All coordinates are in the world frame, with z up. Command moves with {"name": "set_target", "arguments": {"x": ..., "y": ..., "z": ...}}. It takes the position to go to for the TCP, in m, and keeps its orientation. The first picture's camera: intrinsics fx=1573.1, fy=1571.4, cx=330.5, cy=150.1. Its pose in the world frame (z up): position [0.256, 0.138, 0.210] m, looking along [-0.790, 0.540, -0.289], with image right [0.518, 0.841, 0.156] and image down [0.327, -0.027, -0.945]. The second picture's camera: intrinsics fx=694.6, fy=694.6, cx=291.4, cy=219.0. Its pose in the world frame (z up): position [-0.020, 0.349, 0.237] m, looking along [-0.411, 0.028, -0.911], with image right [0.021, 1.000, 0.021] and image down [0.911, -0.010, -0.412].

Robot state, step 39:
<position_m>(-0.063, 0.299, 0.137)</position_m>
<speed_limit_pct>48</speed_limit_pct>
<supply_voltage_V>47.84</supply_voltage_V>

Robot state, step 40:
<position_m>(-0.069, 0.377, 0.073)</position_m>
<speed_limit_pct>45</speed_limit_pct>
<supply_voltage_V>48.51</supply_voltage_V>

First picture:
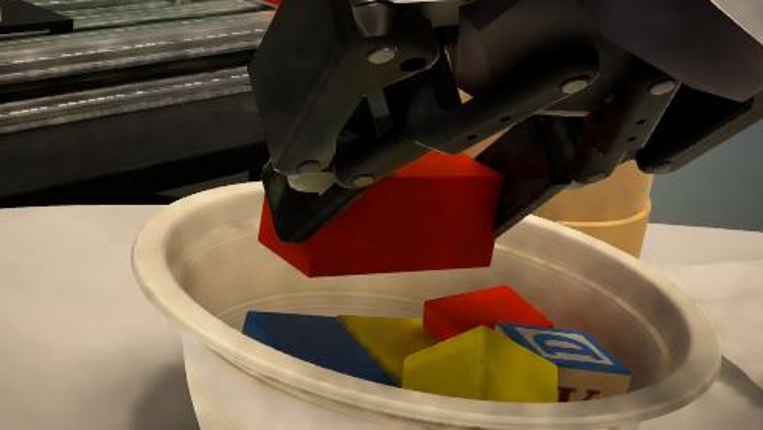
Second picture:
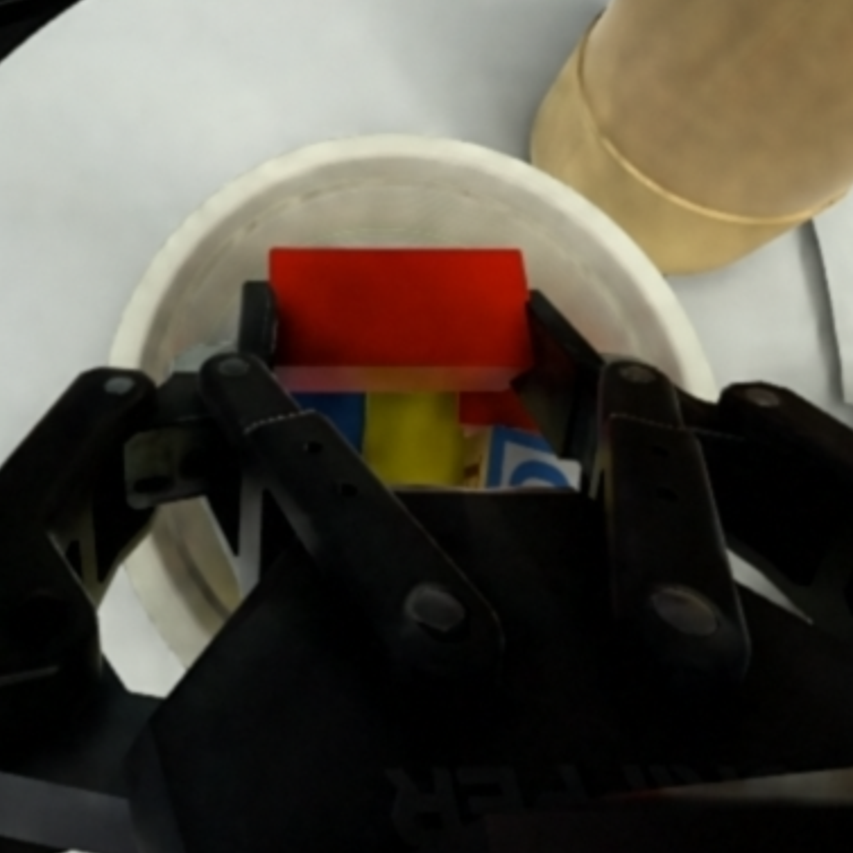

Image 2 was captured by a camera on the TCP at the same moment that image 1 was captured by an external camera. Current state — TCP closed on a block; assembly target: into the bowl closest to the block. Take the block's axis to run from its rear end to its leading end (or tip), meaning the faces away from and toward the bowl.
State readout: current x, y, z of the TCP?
(-0.069, 0.377, 0.073)
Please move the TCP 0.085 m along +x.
{"name": "set_target", "arguments": {"x": 0.016, "y": 0.377, "z": 0.073}}
